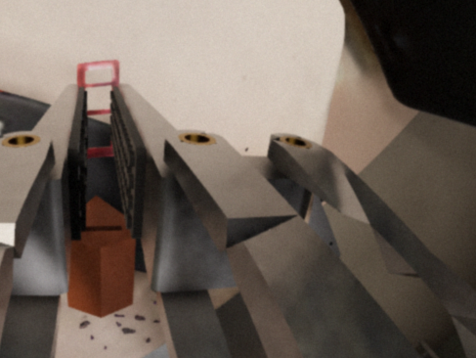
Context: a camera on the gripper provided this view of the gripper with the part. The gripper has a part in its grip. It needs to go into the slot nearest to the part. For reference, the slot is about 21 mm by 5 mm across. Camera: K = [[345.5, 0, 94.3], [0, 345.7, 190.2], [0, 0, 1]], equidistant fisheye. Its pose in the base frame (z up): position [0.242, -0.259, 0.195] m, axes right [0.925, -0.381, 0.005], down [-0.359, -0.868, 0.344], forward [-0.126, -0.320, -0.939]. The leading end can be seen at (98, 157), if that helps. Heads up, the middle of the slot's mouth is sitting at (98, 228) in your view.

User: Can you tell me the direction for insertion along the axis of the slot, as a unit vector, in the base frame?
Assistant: [-0.36, -0.93, 0.00]
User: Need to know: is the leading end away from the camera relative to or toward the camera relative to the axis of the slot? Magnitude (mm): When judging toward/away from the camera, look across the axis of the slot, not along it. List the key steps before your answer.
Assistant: Leading end at (98, 157), slot at (98, 228)
Gap along the axis ≈ 34.0 mm
Pushed straight in, it lands at (99, 231)
Its miss has a component of 3.3 px toward the camera
Scale that way ≈ 1.0 px/mm
Offset = 3.3 / 1.0 = 3.3 mm
So: 3.3 mm toward
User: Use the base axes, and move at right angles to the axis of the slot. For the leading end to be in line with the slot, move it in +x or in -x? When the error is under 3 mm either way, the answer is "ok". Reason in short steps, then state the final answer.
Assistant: Move right ≈ -0.2 mm, along [0.93, -0.36, 0.01]
Move away from the camera ≈ 3.3 mm, along [0.01, 0.00, -1.00]
x: -0.2 × 0.93 + 3.3 × 0.01 = -0.2 mm
So: ok
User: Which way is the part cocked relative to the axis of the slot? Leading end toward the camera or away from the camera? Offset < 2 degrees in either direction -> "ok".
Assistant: away
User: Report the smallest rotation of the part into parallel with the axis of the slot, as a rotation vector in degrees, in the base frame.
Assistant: [-7, 3, -1]
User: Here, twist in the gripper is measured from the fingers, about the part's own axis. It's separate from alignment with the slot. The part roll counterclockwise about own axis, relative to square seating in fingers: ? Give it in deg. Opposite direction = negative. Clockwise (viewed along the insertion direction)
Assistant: +7
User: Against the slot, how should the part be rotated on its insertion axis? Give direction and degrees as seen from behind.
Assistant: Clockwise 6°
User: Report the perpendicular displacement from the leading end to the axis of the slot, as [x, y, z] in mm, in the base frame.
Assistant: [-0.1, 0.0, -3.3]
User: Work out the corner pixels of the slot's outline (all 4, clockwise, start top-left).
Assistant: (75, 226), (121, 225), (122, 230), (75, 231)
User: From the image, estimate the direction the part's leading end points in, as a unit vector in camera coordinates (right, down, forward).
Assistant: [0.03, 0.88, 0.46]
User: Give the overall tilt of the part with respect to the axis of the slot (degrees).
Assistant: 8
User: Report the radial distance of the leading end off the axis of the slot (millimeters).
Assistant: 3.3
